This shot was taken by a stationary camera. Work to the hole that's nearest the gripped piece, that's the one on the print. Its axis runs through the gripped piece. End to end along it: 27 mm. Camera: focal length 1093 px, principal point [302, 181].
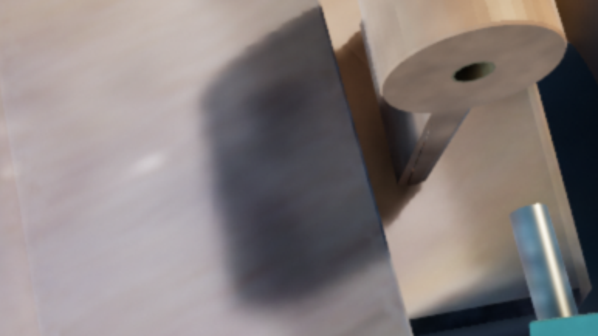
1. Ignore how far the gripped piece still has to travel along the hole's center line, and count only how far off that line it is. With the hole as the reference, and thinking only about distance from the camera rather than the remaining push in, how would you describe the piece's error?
Closer to the camera than the target
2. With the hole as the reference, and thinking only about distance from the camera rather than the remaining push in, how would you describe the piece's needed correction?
Further from the camera
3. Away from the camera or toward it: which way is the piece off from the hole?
toward
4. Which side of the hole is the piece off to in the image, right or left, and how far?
Right, 2 mm
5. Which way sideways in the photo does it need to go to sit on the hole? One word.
left
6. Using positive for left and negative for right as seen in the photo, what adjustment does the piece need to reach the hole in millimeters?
+2 mm
